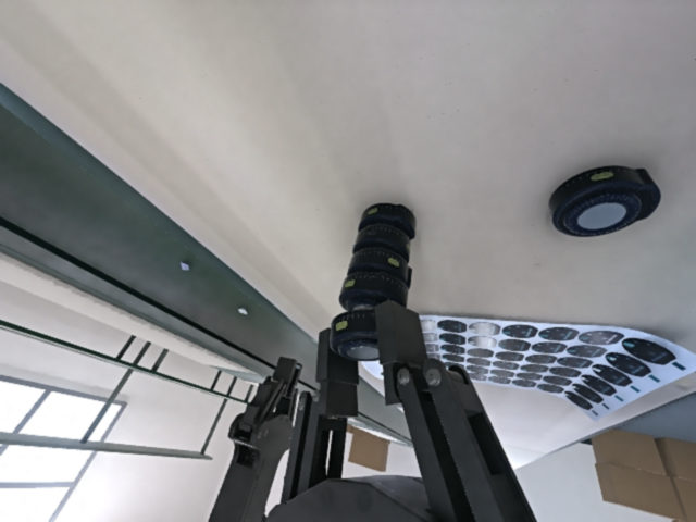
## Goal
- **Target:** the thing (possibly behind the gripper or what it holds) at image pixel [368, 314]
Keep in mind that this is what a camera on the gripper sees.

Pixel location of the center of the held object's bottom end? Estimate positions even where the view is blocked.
(366, 324)
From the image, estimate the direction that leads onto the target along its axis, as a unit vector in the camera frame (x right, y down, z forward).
[0.23, -0.80, 0.55]
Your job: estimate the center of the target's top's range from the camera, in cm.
11.9 cm
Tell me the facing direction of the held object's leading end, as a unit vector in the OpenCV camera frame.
[0.03, -0.78, 0.62]
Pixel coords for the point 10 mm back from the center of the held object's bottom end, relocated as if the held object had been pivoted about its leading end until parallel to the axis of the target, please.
(362, 347)
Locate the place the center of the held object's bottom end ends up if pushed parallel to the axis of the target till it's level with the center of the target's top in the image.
(368, 313)
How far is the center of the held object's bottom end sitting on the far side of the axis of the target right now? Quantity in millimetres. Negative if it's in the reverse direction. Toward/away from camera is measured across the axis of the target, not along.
-1.6
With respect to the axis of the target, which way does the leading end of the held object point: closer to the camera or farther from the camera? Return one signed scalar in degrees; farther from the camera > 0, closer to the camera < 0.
4.3
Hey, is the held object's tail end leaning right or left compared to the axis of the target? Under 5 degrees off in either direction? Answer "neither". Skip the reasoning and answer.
right
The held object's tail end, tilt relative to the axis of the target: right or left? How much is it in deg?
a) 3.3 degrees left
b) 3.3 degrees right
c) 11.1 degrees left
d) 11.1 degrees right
d
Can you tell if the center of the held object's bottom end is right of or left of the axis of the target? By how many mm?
0.2 mm right
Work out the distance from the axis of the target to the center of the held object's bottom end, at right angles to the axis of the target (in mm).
1.6
